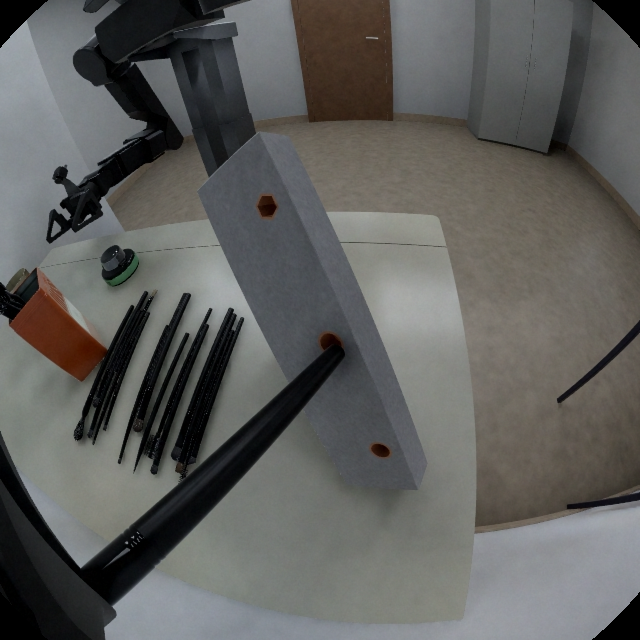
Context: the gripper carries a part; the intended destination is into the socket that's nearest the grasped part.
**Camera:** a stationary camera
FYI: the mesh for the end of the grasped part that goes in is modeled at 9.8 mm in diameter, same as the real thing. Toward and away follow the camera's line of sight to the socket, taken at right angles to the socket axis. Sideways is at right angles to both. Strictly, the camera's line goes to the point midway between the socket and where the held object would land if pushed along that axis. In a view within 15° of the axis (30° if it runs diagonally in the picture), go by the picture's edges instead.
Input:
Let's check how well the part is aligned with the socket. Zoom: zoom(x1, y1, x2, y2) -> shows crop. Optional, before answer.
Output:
zoom(290, 310, 390, 410)
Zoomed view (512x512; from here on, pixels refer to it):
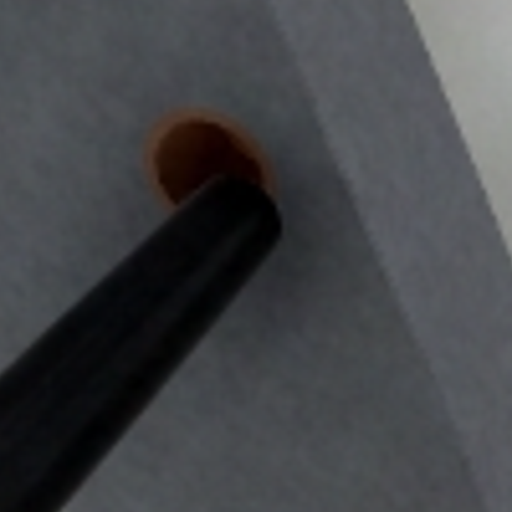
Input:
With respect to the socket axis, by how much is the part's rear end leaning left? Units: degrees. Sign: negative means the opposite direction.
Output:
0.2
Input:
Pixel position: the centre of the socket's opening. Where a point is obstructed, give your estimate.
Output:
[209, 175]
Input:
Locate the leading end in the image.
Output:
[243, 212]
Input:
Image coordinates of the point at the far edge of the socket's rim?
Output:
[177, 208]
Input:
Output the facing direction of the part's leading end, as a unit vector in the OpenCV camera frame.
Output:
[0.49, -0.41, 0.77]
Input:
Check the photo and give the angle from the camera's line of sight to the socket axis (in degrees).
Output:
40.6
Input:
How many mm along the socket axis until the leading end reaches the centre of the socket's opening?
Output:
1 mm
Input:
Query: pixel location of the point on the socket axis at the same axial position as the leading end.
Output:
[204, 180]
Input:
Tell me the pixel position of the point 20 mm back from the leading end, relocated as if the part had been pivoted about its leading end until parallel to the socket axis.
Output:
[138, 326]
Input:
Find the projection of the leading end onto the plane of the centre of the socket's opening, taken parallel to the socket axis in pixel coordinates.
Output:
[247, 207]
